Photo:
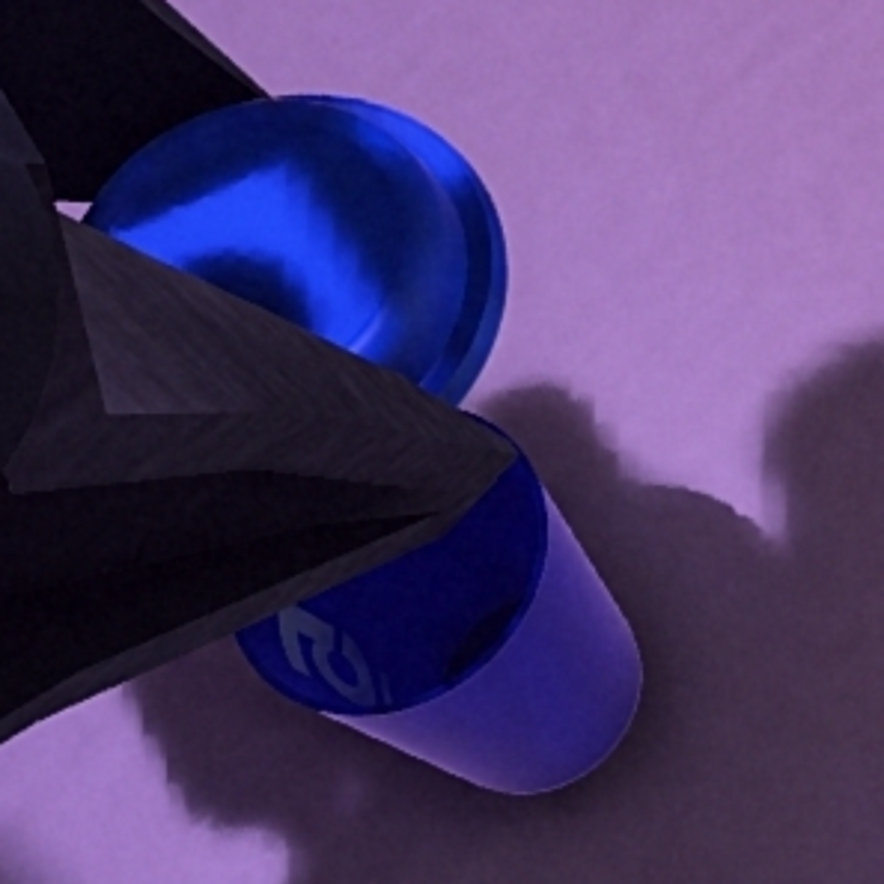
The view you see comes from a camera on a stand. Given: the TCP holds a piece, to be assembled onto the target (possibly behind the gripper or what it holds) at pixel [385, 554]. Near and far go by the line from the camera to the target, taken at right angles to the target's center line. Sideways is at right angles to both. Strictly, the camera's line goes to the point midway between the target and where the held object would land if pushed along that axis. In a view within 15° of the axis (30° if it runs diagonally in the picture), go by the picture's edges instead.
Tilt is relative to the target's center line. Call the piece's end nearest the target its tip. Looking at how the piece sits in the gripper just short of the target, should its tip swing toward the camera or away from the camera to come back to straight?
Its tip should swing 4° toward the camera.
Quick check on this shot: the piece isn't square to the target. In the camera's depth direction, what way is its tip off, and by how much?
Away from the camera, 4°
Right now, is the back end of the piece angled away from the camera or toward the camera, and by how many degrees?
Toward the camera, 4 degrees
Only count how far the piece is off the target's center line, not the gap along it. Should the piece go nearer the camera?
Yes
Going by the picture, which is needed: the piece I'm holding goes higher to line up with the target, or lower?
lower
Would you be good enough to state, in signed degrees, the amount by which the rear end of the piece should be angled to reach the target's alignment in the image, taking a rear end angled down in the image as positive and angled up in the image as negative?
+3°
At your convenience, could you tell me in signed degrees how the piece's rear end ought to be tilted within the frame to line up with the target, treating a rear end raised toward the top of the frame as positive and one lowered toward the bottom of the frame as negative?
-3°
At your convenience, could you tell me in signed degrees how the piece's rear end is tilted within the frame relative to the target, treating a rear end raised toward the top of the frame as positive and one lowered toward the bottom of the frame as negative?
+3°
